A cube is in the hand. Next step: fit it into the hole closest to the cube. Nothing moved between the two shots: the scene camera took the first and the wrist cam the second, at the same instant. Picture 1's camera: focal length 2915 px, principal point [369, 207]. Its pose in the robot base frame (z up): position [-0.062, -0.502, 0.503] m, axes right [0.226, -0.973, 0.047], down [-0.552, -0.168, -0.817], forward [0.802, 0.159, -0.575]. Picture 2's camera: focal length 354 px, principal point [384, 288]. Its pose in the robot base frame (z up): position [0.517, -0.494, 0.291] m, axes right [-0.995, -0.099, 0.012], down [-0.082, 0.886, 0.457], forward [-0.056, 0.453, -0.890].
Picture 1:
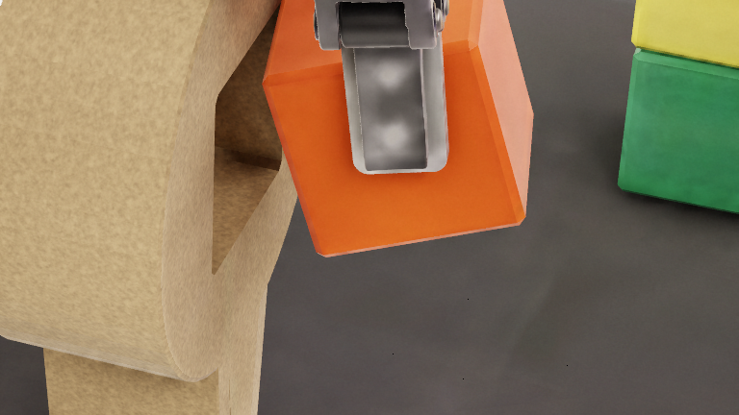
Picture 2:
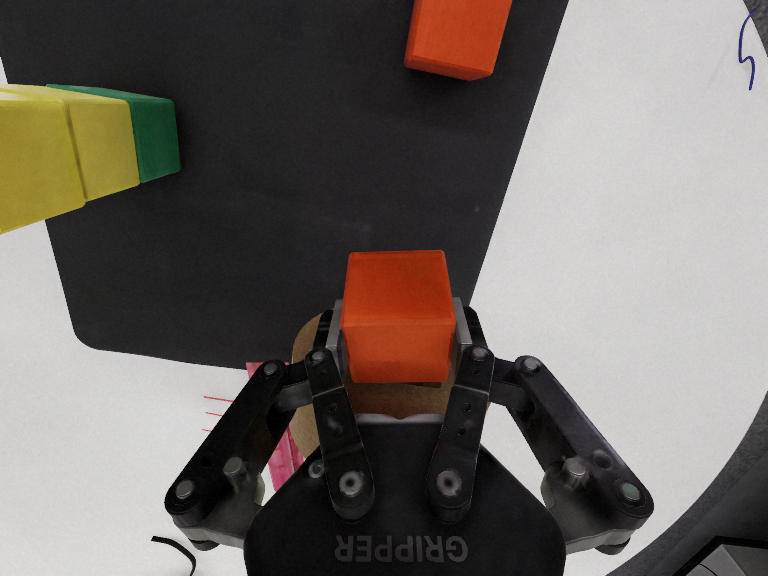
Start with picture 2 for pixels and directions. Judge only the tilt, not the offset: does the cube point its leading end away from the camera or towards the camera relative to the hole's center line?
Away

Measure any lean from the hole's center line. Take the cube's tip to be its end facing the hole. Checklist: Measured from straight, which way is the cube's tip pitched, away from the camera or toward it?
The tip is pitched 20° away from the camera.

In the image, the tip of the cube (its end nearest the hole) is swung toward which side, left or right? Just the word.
right

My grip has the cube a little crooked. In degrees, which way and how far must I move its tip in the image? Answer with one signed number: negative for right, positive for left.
9°

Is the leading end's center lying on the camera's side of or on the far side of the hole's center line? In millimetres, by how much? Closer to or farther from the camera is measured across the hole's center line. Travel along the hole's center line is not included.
Camera's side, 7 mm

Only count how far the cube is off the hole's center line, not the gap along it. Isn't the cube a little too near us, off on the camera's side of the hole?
Yes
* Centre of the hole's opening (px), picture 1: [250, 134]
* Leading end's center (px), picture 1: [300, 117]
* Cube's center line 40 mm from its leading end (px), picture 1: [466, 87]
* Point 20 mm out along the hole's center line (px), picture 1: [330, 152]
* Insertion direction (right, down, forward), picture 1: [-0.95, -0.21, 0.22]
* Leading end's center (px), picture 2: [398, 345]
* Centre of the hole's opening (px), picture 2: [395, 353]
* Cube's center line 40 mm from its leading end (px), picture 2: [397, 296]
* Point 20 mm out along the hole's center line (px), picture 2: [401, 326]
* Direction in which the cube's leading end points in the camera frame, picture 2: [0.05, 0.71, 0.70]
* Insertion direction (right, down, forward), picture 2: [-0.18, 0.88, 0.45]
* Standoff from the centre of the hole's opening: 12 mm
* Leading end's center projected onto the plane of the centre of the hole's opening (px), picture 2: [394, 361]
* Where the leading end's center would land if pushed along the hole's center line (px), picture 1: [251, 107]
